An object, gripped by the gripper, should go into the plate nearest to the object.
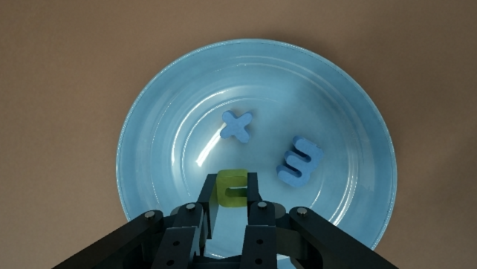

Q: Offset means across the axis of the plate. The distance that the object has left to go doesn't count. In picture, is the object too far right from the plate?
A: No
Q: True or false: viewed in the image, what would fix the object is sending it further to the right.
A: True
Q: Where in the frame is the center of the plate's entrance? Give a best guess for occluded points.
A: [248, 183]
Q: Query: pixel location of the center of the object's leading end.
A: [233, 183]
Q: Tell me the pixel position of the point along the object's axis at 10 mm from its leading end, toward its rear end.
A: [232, 190]
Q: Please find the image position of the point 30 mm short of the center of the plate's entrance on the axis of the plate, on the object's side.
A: [244, 207]
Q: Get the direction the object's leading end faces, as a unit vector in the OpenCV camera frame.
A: [0.04, -0.16, 0.99]
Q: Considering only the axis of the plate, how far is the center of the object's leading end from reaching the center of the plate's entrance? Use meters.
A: 0.0025 m
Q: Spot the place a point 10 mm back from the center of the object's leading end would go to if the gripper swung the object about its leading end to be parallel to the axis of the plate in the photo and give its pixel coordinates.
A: [231, 190]
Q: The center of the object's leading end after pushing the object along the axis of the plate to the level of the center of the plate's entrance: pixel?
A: [234, 182]
